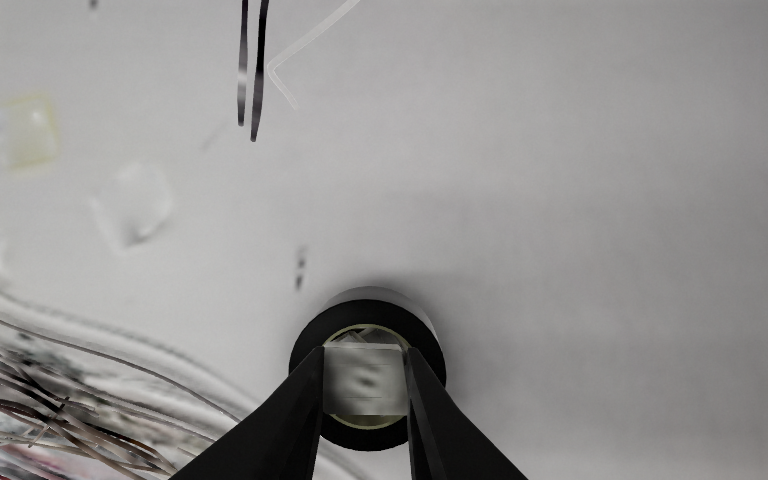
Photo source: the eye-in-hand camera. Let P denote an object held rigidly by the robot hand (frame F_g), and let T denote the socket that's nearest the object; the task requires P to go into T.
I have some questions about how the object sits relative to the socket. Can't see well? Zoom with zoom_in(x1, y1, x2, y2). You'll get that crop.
zoom_in(230, 230, 480, 480)
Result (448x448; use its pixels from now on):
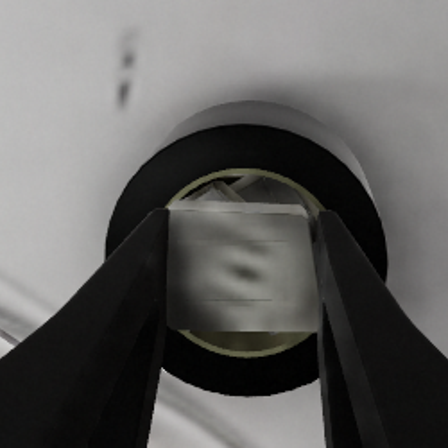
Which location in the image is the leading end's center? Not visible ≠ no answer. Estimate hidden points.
(245, 255)
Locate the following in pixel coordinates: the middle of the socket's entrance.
(245, 264)
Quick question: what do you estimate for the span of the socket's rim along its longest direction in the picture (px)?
185 px
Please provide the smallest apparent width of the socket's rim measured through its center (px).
177 px
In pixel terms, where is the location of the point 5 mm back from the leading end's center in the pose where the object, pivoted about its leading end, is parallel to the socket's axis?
(242, 269)
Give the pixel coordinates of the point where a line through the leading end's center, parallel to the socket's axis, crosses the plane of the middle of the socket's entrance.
(247, 243)
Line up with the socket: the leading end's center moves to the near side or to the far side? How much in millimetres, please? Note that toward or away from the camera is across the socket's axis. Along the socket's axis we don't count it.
Far side, 4.5 mm
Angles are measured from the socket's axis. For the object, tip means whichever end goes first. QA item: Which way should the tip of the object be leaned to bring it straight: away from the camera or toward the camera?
The tip should be leaned 12° toward the camera.
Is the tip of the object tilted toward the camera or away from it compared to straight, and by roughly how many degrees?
Away from the camera, 12°
